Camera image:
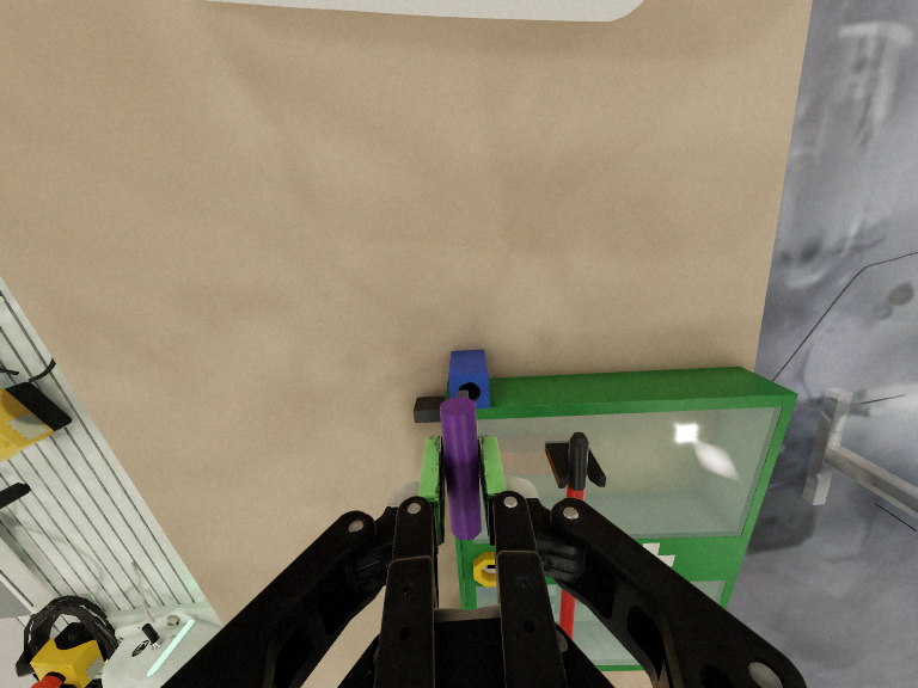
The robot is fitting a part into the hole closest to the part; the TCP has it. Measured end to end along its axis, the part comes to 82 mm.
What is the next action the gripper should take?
Shift the part 0.47 cm right and 0.27 cm away from the camera. Then guide it straight in.
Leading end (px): (462, 394)
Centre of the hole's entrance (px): (469, 392)
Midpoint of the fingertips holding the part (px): (461, 456)
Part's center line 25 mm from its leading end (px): (462, 413)
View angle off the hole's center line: 28 degrees
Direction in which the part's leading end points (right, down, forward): [0.01, -0.32, 0.95]
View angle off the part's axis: 28 degrees
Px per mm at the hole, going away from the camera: 1.3
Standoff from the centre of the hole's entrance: 0.74 cm
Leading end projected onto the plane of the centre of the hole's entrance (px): (462, 389)
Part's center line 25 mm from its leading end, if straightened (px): (462, 414)
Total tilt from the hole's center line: 0 degrees
